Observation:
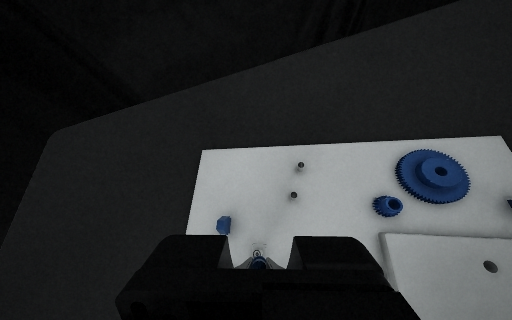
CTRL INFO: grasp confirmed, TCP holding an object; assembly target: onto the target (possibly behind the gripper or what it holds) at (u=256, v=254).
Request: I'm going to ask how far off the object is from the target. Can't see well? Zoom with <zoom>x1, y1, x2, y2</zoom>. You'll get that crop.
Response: <zoom>200, 210, 300, 310</zoom>
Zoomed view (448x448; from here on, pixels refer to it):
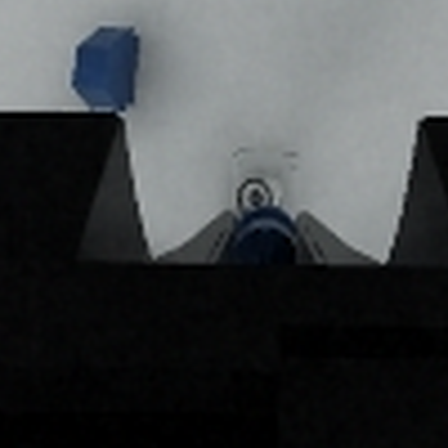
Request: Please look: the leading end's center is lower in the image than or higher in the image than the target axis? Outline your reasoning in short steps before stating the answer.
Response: Leading end at (266,242), target at (254,198)
Gap along the axis ≈ 21.8 mm
Pushed straight on, it lands at (282,224)
Its miss has a component of 25.0 px down in the image
Scale that way ≈ 4.84 px/mm
Offset = 25.0 / 4.84 = 5.2 mm
=> lower
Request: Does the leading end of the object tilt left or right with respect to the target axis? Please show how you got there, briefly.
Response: Leading end at (266,242)
10 mm back along its center line: (265,258)
If it were straight, that would be at (257,252)
The difference has a component of 8.4 px right
At about 4.99 px/mm, that's 8.4 / 4.99 = 1.7 mm
Its tail end leans asin(1.7 / 10) = 10° that way, so its leading end points left
=> left
